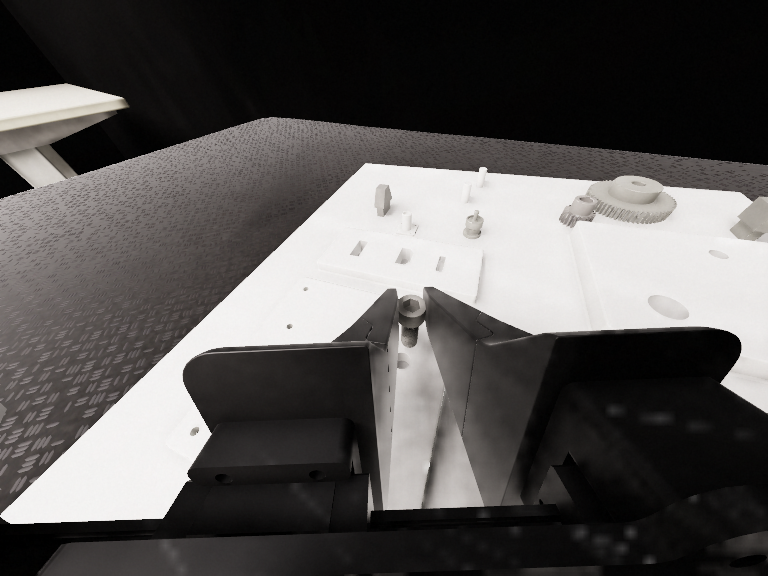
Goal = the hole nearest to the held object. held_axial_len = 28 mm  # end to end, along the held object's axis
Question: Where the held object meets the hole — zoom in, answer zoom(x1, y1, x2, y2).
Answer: zoom(350, 290, 450, 390)
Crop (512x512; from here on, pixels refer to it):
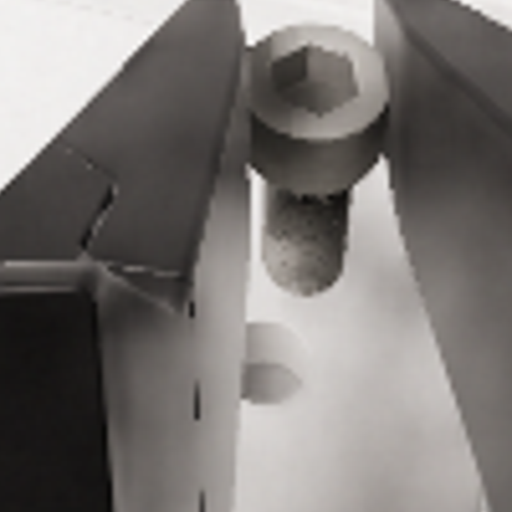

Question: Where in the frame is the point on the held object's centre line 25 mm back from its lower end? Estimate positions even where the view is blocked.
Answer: (313, 101)

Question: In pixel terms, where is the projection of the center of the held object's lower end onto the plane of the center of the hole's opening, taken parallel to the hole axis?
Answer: (301, 301)

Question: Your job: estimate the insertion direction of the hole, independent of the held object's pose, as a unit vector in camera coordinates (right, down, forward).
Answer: [0.06, 0.68, 0.73]

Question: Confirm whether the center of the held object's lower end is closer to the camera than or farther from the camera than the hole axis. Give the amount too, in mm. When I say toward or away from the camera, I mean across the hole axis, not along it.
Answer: farther, 6.8 mm

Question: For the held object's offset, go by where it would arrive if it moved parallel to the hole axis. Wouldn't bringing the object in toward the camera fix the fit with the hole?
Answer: Yes

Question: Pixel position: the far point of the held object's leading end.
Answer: (302, 223)

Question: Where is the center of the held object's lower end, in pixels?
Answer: (302, 259)

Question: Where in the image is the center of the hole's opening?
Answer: (264, 361)
